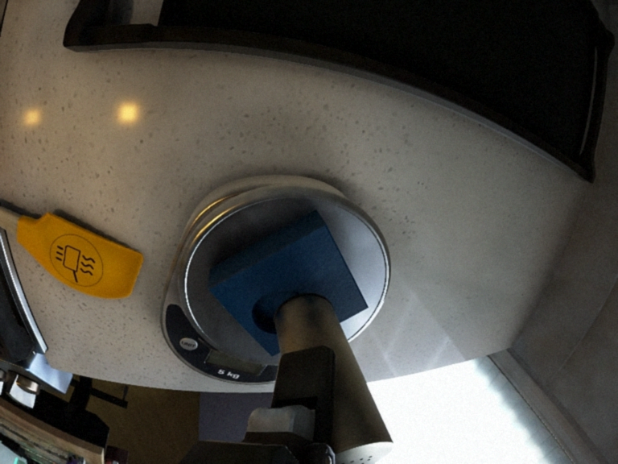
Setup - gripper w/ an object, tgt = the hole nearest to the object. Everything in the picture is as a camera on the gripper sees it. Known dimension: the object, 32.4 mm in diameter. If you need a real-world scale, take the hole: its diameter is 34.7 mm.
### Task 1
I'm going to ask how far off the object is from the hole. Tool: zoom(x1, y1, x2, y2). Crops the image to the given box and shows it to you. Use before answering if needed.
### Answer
zoom(130, 144, 450, 464)
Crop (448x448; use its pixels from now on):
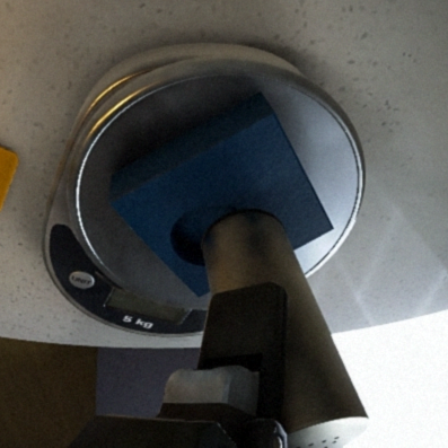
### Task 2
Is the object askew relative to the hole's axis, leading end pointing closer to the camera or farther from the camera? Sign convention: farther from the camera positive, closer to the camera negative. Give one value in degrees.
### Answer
+1
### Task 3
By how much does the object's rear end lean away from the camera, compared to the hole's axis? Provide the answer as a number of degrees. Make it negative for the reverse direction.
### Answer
-1
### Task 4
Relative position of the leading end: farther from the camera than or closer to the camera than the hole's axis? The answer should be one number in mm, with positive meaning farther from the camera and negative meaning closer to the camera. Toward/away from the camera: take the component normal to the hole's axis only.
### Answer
-6
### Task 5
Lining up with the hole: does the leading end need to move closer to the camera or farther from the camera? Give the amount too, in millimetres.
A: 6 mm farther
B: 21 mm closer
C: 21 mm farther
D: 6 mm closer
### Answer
A
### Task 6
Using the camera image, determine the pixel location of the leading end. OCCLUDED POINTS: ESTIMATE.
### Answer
(243, 242)
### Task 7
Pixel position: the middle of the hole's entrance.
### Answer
(212, 237)
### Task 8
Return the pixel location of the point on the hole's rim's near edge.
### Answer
(203, 205)
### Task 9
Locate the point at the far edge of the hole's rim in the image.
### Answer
(220, 264)
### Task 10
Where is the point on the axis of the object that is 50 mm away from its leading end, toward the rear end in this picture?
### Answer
(278, 350)
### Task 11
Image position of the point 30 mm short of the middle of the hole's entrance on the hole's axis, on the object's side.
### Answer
(223, 290)
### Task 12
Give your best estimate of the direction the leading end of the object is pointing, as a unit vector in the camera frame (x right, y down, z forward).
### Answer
[-0.21, -0.41, 0.89]
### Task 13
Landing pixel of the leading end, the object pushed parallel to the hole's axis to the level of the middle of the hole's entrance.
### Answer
(237, 219)
